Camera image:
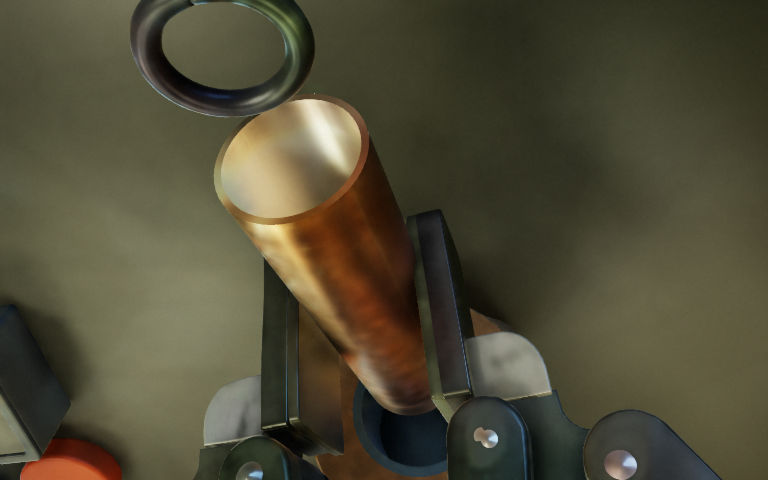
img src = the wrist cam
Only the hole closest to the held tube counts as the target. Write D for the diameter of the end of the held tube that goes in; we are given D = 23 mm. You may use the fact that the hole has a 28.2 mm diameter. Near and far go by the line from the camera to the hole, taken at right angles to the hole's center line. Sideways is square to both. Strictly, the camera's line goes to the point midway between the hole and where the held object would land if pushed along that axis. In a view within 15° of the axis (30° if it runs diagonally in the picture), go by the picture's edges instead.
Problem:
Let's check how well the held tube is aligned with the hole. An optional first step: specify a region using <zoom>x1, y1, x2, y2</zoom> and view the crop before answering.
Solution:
<zoom>190, 90, 580, 480</zoom>
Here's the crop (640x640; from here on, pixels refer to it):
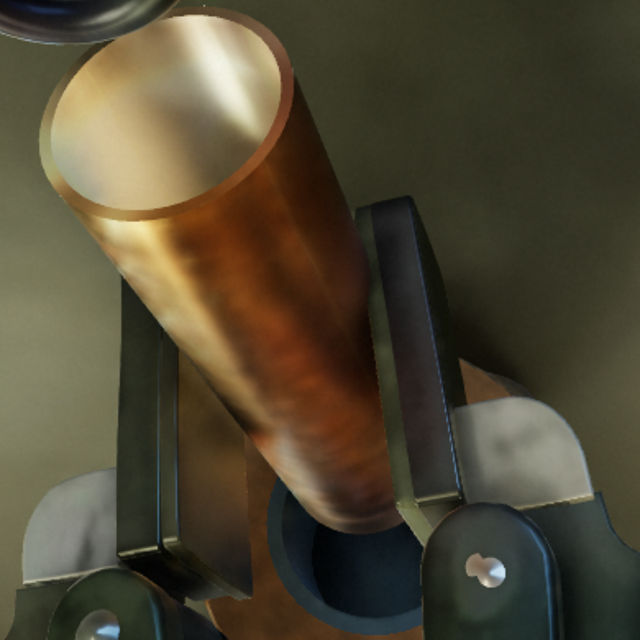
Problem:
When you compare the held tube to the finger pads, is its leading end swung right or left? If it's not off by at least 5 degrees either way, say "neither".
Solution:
neither
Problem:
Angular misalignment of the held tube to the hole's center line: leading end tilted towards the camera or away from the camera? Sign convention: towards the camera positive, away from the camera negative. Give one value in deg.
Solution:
4
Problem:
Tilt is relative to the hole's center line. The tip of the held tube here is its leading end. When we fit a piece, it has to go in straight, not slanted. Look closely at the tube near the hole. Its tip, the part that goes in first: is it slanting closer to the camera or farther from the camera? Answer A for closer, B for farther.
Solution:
A
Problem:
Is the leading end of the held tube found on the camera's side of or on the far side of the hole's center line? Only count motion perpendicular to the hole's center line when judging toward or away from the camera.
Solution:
far side
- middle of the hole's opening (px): (375, 518)
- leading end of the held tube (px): (364, 456)
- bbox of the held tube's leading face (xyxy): [289, 384, 442, 534]
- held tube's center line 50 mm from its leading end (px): (270, 292)
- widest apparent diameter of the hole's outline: 194 px
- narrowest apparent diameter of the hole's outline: 188 px
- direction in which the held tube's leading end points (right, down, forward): [0.24, 0.51, 0.82]
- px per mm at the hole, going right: 6.8
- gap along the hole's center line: 5 mm
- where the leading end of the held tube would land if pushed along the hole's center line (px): (369, 466)
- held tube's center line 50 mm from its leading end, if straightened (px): (287, 317)
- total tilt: 4 degrees
